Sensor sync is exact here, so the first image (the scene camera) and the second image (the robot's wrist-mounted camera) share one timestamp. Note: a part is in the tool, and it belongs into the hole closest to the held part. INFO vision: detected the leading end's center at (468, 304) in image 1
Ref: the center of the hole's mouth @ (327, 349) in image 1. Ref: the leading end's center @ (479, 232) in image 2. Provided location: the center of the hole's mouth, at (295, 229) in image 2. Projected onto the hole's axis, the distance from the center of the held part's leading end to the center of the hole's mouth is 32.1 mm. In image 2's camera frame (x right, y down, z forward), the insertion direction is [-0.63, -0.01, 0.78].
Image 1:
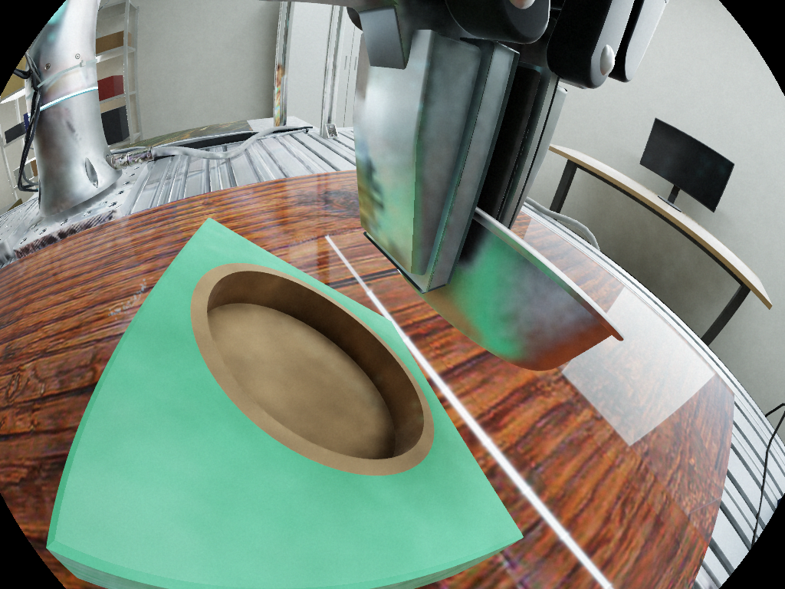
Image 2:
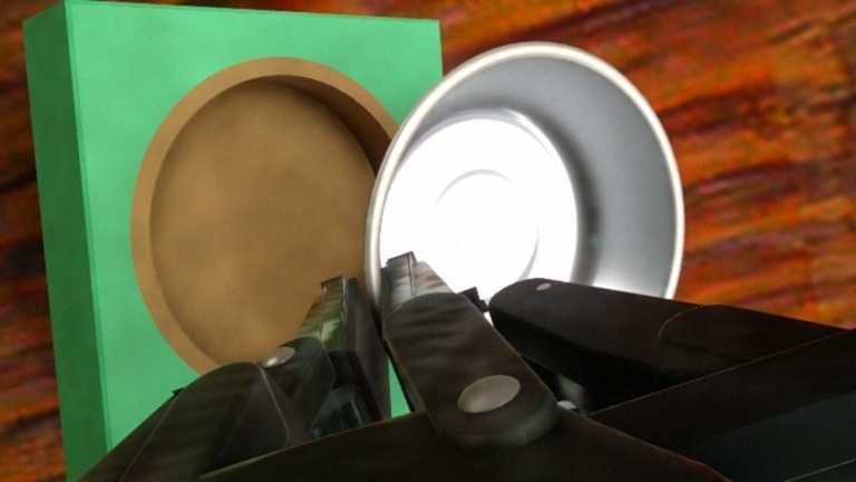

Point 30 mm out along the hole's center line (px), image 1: (396, 261)
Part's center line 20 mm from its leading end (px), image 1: (511, 248)
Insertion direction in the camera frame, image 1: [-0.62, 0.76, 0.20]
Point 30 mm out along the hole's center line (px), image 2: (376, 229)
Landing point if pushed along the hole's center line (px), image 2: (388, 232)
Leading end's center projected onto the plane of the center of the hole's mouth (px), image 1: (397, 383)
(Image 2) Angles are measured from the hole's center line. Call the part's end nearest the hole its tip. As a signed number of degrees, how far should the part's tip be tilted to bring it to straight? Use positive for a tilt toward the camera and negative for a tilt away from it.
+8°
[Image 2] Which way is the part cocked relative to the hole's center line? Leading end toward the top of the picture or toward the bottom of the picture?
Up
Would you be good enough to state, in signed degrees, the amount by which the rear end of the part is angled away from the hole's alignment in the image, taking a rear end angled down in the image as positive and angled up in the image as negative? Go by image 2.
+6°
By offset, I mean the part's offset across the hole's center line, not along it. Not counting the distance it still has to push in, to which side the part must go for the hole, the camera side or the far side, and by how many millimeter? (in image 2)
To the camera side, 25.5 mm.
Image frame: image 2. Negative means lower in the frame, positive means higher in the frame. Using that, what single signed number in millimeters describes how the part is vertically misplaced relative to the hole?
-0.8 mm
